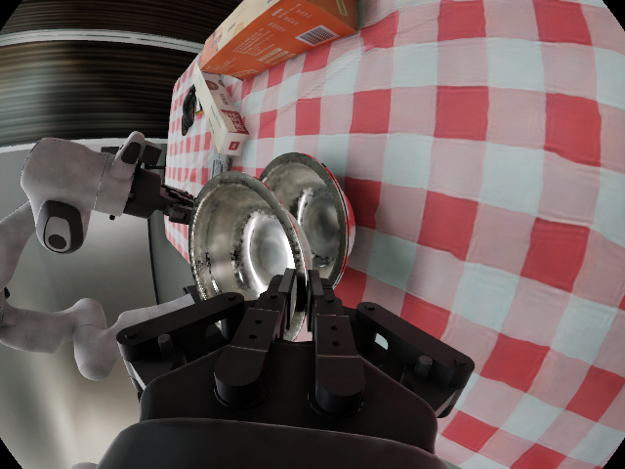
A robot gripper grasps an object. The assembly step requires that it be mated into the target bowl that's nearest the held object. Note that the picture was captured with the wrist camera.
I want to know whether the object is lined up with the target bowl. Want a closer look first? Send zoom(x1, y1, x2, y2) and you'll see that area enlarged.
zoom(100, 80, 460, 440)
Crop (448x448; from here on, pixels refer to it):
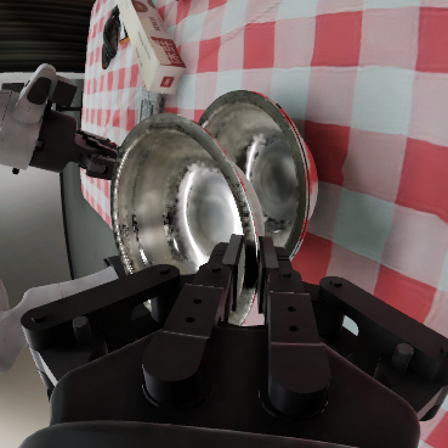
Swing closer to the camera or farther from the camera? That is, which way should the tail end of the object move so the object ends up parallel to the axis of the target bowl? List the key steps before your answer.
Leading end at (216, 218)
30 mm back along its center line: (182, 228)
If it were straight, that would be at (176, 226)
The difference has a component of 4.2 px closer to the camera
At about 0.73 px/mm, that's 4.2 / 0.73 = 5.8 mm
Its tail end leans asin(5.8 / 30) = 11° that way, so its leading end points farther from the camera
Answer: farther
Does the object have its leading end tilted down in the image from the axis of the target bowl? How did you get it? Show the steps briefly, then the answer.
Leading end at (216, 218)
30 mm back along its center line: (182, 228)
If it were straight, that would be at (176, 226)
The difference has a component of 2.9 px down in the image
At about 1.66 px/mm, that's 2.9 / 1.66 = 1.7 mm
Its tail end leans asin(1.7 / 30) = 3° that way, so its leading end points up in the image
Answer: no
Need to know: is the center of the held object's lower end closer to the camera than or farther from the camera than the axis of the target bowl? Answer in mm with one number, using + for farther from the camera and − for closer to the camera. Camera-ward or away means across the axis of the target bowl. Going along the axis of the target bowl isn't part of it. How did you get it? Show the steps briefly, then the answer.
Leading end at (216, 218), target bowl at (233, 185)
Gap along the axis ≈ 19.0 mm
Pushed straight in, it lands at (239, 214)
Its miss has a component of 1.6 px closer to the camera
Scale that way ≈ 0.86 px/mm
Offset = 1.6 / 0.86 = 1.9 mm
Answer: -1.9
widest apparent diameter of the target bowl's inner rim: 170 px
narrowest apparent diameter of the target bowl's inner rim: 105 px
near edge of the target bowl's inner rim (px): (296, 172)
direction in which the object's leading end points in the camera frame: [0.58, -0.13, 0.80]
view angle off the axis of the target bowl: 53 degrees
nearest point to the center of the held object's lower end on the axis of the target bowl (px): (211, 187)
